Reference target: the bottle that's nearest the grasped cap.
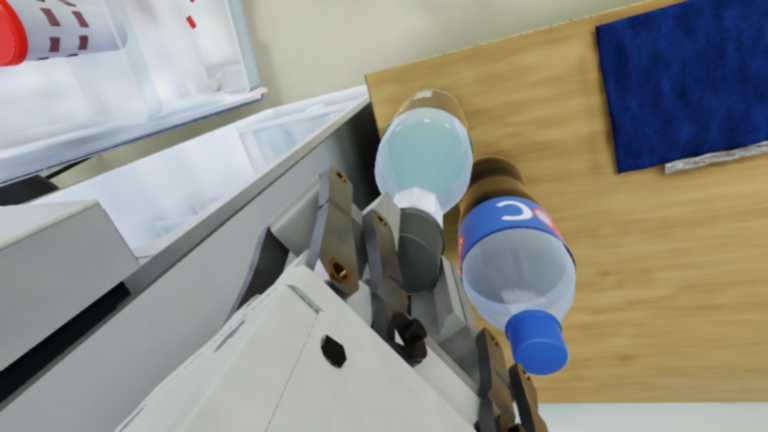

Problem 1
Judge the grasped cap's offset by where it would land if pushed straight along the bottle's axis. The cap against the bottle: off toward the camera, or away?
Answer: away
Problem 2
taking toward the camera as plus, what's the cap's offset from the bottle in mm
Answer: -5.0 mm
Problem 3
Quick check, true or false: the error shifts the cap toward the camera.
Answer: False
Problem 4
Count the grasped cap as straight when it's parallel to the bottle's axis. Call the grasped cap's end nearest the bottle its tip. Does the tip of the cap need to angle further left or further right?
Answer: Further left
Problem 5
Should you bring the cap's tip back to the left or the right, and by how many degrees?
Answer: The left, 4°
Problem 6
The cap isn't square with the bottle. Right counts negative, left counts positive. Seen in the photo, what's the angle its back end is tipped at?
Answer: 4°
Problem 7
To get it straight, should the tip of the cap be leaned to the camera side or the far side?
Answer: Lean it 3° to the camera side.
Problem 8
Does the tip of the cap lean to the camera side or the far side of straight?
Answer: It leans to the far side, by 3°.
